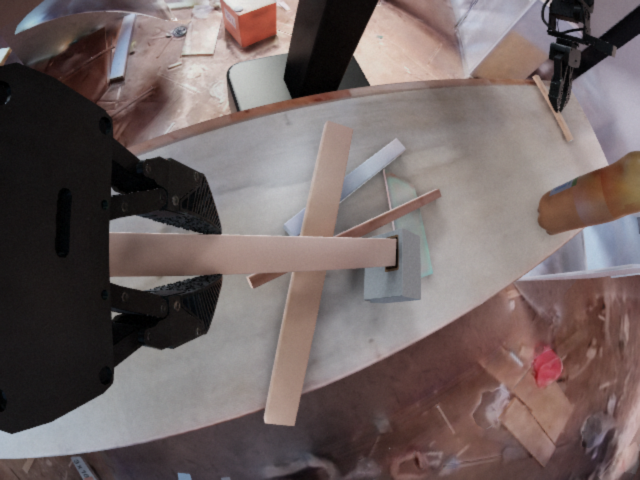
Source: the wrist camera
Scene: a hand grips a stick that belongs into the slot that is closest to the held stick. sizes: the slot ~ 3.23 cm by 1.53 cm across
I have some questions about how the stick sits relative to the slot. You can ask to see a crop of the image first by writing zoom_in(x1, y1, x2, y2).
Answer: zoom_in(310, 190, 440, 320)
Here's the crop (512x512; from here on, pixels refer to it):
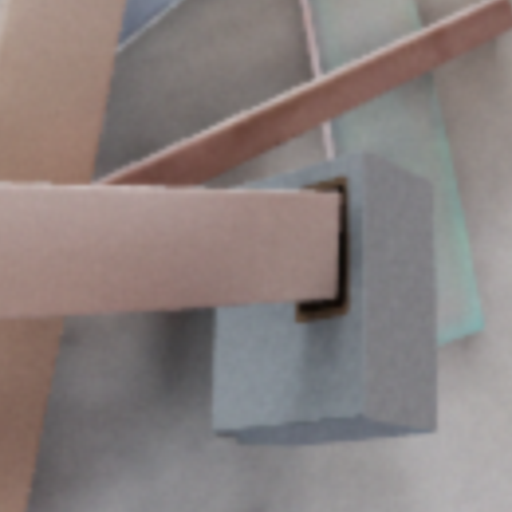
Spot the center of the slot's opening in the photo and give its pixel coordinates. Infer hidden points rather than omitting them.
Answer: (322, 249)
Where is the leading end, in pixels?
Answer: (323, 244)
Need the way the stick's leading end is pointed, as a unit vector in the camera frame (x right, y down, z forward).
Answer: [0.82, 0.01, 0.58]
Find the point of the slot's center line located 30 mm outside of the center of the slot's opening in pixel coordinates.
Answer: (245, 221)
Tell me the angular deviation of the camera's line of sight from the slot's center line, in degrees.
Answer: 41.2°
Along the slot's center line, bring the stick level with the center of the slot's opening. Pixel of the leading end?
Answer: (332, 247)
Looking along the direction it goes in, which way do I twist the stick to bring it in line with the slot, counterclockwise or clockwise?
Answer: Twist it 14.4° counterclockwise.
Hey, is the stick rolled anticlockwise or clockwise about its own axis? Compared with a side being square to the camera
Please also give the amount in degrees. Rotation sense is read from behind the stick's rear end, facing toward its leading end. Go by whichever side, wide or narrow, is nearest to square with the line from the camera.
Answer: Clockwise, 4.4°
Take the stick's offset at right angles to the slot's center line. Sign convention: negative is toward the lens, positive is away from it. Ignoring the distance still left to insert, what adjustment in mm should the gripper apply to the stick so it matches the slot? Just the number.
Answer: 3.1
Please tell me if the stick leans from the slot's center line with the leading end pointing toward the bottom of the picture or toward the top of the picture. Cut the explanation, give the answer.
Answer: Up
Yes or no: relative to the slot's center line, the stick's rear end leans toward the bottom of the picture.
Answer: Yes
